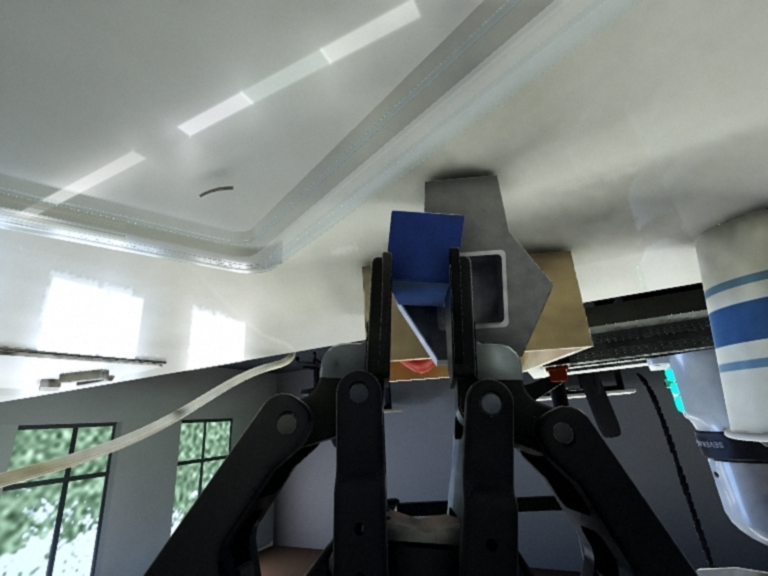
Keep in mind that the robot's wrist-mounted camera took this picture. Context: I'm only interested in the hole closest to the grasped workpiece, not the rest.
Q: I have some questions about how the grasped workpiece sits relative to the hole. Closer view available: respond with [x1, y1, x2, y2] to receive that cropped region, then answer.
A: [270, 110, 550, 390]
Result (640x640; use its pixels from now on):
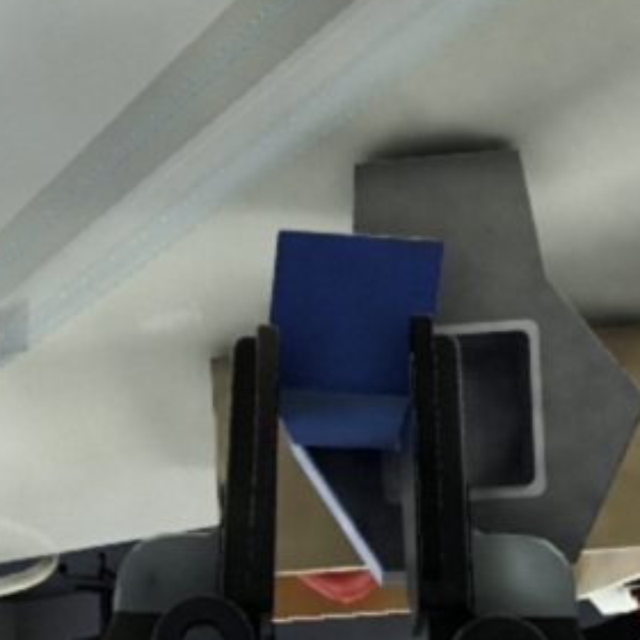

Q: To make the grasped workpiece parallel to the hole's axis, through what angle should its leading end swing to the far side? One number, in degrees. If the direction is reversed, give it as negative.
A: 0

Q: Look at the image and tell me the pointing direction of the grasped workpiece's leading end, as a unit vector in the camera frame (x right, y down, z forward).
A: [0.10, 0.32, 0.94]

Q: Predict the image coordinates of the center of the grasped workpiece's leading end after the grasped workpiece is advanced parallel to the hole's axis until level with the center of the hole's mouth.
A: [353, 386]

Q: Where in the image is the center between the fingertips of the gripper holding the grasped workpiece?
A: [345, 352]

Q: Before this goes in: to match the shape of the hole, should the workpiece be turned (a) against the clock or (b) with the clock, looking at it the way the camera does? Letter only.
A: a

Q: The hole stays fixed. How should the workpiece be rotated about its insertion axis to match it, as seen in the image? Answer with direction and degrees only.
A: counterclockwise 6 degrees

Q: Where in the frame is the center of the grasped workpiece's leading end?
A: [353, 381]

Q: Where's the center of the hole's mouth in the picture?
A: [462, 409]

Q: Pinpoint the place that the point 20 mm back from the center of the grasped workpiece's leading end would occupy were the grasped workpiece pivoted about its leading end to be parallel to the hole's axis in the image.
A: [351, 334]

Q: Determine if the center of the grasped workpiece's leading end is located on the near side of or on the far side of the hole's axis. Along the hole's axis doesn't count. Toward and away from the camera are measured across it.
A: far side

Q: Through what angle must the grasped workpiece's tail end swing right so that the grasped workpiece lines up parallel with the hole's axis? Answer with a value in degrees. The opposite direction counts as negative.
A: -1

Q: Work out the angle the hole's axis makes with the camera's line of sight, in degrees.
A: 19

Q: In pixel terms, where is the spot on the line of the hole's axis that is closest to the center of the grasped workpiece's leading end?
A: [463, 404]

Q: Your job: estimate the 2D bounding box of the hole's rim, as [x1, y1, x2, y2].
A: [383, 330, 535, 491]
